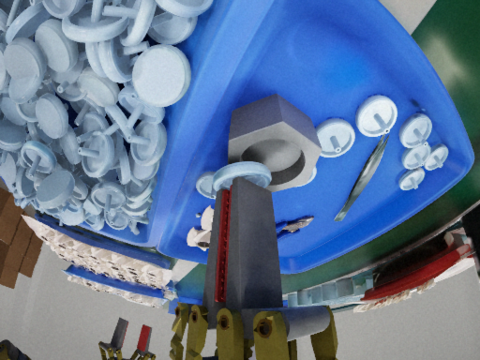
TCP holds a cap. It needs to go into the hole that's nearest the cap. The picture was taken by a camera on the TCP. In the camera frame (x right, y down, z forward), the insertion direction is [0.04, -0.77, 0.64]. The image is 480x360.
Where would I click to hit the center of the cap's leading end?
(241,174)
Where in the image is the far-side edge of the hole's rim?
(271,185)
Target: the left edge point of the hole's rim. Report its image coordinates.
(239,165)
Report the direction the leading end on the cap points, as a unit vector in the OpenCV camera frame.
[-0.13, -0.91, 0.39]
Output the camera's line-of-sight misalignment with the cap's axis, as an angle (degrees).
66 degrees
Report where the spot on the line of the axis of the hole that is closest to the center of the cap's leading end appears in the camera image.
(273,171)
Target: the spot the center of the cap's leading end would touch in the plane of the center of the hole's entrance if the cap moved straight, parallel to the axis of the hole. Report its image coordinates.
(241,167)
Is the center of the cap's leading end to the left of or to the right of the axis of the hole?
left
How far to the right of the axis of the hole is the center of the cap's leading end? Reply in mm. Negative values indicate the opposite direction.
-18
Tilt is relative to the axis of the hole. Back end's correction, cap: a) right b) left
b
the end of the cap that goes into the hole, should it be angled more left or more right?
right
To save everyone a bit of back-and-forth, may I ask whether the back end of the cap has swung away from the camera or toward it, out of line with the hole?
Away
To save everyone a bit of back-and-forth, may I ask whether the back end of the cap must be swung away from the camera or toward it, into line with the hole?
Toward
